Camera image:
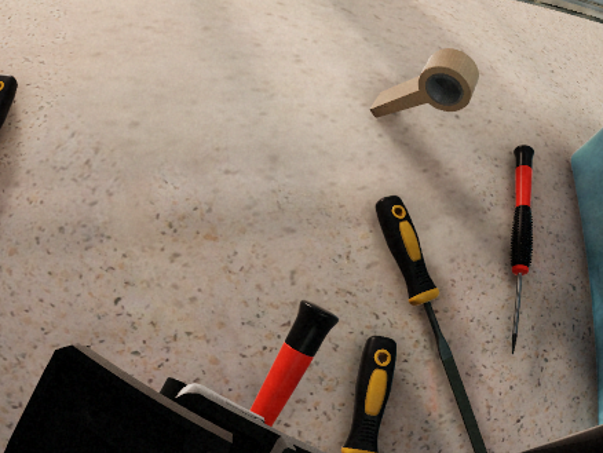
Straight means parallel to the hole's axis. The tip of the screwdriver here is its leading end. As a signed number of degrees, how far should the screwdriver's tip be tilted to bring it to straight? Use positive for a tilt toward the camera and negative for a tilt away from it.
-23°
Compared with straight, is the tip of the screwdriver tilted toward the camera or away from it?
The tip is tilted 23° toward the camera.
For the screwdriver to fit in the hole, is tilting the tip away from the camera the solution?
Yes
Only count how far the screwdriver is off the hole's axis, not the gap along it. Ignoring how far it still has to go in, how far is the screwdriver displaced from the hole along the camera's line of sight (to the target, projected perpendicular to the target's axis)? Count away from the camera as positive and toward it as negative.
-11.4 mm
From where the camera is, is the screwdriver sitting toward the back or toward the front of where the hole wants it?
front
